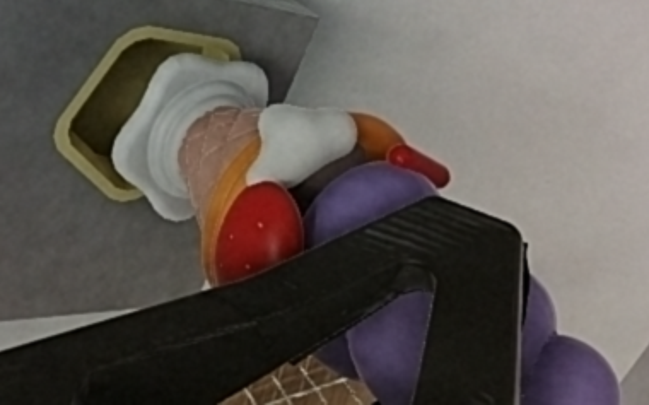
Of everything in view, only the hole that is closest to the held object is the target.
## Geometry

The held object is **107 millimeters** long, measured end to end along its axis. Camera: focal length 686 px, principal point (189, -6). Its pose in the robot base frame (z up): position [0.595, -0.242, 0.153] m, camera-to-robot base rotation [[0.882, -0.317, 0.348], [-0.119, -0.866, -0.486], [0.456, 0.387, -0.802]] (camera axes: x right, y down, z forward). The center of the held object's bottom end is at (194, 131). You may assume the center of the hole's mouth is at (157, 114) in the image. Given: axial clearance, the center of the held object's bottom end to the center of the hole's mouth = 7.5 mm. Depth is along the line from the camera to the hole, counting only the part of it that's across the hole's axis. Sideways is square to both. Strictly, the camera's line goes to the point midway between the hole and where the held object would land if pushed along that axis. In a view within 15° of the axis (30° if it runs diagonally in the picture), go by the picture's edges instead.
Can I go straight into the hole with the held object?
No. Tilt the held object's back end 8.3 degrees to the left and 6.0 degrees further from the camera, pivoting on its leading end. Move the held object 4.3 mm to the left and 5.2 mm nearer to the camera. Then push it straight in.
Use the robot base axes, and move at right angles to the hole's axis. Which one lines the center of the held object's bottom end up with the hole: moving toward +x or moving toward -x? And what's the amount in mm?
5.9 mm -x
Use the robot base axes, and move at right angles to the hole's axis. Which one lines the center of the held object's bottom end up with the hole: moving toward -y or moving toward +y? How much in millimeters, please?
3.1 mm +y
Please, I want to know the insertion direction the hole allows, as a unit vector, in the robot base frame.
[0.00, 0.00, -1.00]
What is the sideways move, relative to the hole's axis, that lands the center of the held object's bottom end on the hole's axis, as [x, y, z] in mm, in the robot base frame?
[-5.9, 3.1, 0.0]
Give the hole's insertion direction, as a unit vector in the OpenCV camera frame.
[-0.46, -0.39, 0.80]
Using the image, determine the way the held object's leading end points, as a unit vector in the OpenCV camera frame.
[-0.51, -0.22, 0.83]
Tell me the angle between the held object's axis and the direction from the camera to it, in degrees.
39.9
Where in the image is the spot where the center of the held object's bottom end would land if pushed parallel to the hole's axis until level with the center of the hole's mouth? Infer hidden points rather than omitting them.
(180, 115)
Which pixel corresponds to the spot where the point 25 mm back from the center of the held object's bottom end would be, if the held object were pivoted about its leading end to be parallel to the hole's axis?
(248, 196)
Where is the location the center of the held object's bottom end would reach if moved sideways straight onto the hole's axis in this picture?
(170, 131)
